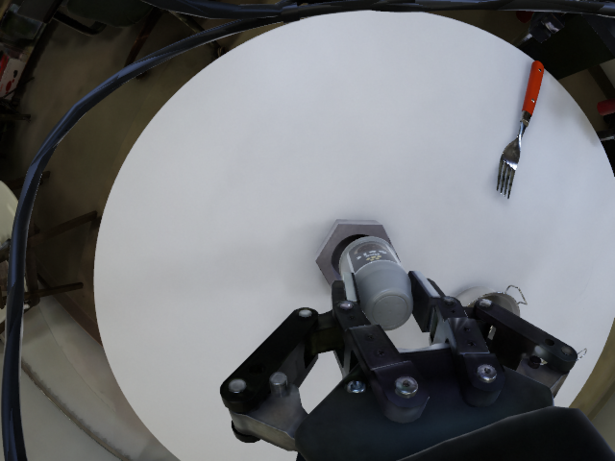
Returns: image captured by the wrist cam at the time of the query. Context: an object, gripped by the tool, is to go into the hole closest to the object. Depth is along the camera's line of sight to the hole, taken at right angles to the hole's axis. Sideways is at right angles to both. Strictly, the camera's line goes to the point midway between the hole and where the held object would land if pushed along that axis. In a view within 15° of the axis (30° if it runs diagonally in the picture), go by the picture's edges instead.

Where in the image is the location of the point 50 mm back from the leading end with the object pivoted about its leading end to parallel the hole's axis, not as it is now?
(381, 288)
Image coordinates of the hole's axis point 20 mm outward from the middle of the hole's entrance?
(362, 268)
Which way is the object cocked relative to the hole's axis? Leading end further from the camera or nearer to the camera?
Nearer
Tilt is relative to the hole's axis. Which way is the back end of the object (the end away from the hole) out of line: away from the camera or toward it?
Away from the camera
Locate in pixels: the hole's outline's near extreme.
(346, 237)
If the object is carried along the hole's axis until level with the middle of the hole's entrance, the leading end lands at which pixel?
(361, 253)
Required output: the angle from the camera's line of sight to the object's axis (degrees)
23 degrees
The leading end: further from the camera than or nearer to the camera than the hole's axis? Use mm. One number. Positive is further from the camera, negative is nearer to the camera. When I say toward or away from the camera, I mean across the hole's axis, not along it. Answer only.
-5.5
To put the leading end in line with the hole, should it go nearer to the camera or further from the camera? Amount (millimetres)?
Further, 5.5 mm
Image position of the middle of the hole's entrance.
(359, 261)
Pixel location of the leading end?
(368, 264)
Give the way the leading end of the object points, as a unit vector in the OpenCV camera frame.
[0.04, -0.23, 0.97]
